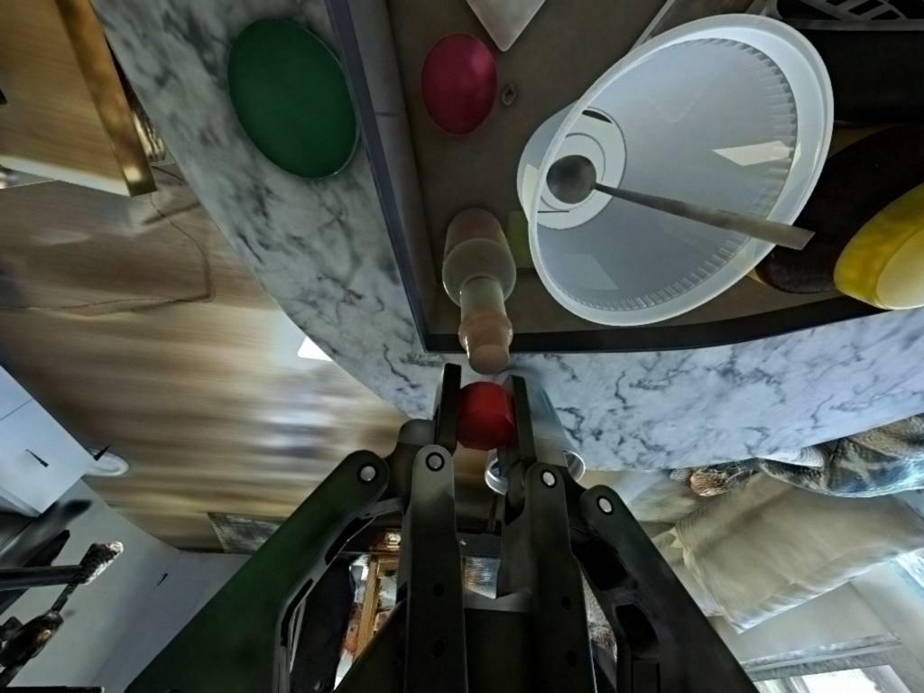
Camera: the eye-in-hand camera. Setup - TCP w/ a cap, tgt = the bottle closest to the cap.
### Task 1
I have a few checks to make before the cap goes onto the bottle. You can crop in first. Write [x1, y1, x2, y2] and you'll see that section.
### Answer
[430, 300, 570, 440]
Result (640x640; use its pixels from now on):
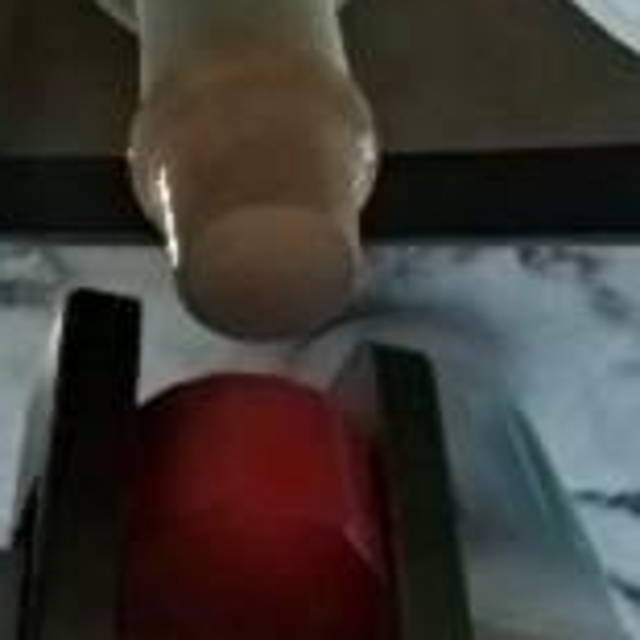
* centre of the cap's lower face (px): (235, 467)
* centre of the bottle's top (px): (266, 277)
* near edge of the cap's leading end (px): (225, 371)
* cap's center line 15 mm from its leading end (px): (245, 604)
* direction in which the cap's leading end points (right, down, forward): [0.00, -0.60, 0.80]
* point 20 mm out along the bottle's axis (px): (284, 431)
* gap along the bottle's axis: 16 mm
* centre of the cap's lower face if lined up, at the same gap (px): (279, 393)
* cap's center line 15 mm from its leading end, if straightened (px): (245, 606)
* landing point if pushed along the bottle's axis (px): (227, 349)
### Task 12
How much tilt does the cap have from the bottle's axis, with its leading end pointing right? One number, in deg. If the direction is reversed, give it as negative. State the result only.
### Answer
0
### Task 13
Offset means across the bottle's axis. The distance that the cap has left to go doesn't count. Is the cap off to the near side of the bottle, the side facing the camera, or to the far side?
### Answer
far
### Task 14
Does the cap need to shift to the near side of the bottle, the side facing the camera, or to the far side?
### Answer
near
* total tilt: 1°
